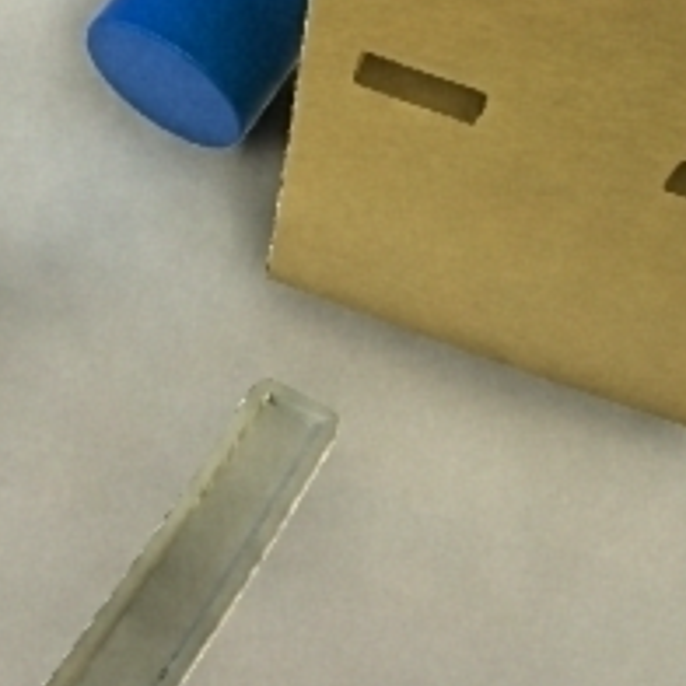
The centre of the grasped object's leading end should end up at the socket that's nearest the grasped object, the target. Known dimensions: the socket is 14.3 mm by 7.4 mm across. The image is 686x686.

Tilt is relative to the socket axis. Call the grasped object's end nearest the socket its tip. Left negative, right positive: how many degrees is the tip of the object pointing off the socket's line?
8°

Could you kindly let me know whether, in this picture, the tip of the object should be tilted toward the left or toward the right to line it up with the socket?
The tip should be tilted toward the left.

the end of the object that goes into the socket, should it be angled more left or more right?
left

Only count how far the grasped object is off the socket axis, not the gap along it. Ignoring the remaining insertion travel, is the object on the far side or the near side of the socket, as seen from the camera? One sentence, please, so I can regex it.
It is on the far side.
